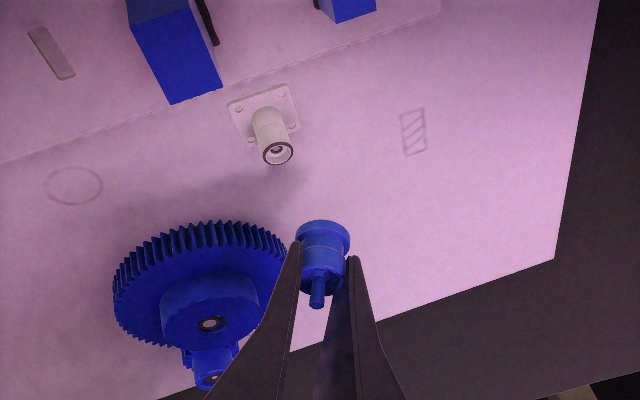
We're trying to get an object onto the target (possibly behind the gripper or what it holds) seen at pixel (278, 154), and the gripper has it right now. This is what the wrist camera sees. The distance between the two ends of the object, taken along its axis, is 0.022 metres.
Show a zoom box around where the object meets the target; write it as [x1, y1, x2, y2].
[190, 50, 450, 310]
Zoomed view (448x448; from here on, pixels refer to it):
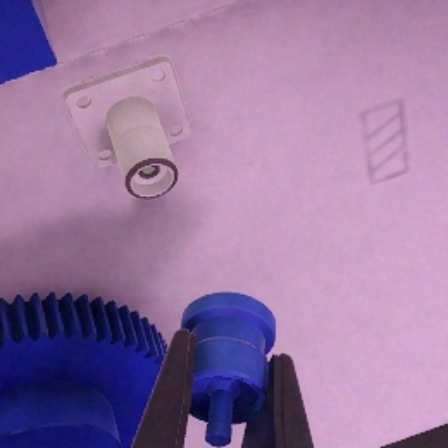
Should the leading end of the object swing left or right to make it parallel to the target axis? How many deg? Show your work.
Leading end at (229, 321)
20 mm back along its center line: (219, 427)
If it were straight, that would be at (267, 427)
The difference has a component of 45.0 px left
At about 6.96 px/mm, that's 45.0 / 6.96 = 6.5 mm
Its rear end leans asin(6.5 / 20) = 19° that way, so its leading end points right
=> Left, 19°
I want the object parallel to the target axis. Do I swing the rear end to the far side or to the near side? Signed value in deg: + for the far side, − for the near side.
7
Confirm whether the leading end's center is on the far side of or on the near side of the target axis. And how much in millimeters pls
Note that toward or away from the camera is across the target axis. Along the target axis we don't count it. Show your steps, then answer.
Leading end at (229, 321), target at (152, 180)
Gap along the axis ≈ 17.3 mm
Pushed straight on, it lands at (200, 241)
Its miss has a component of 72.7 px to the far side
Scale that way ≈ 4.2 px/mm
Offset = 72.7 / 4.2 = 17.3 mm
=> Far side, 17.3 mm
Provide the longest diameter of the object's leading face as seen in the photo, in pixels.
95 px
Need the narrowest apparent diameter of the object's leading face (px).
61 px
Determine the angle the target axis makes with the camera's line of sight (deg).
46°
